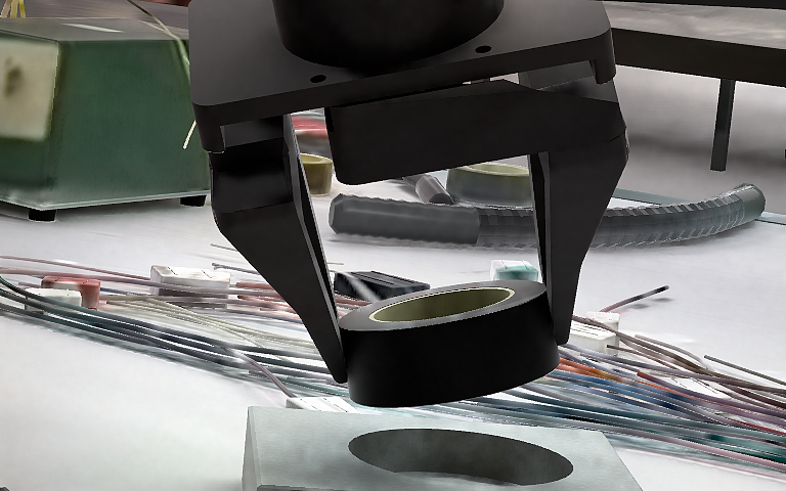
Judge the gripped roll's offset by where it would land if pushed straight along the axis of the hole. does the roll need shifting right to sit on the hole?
yes
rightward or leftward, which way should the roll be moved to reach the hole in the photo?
rightward
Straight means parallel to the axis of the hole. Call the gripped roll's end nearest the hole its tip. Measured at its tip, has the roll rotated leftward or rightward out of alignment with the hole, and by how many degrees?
Rightward, 15°
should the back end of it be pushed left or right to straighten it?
right
